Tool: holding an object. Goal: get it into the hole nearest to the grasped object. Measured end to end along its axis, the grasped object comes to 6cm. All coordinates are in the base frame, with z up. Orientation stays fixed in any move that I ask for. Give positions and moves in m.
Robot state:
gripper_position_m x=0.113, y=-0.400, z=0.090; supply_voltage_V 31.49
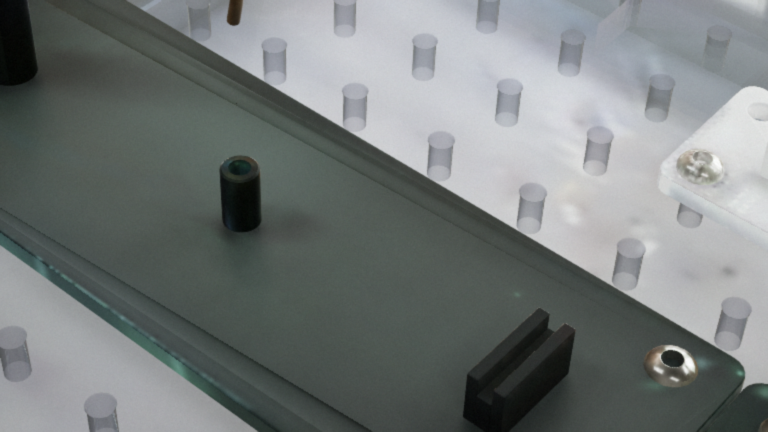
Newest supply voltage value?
31.49 V
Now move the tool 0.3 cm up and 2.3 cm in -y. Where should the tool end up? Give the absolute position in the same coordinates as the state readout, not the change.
x=0.113, y=-0.423, z=0.093
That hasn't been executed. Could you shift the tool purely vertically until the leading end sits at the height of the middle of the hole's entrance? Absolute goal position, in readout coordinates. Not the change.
x=0.113, y=-0.400, z=0.056
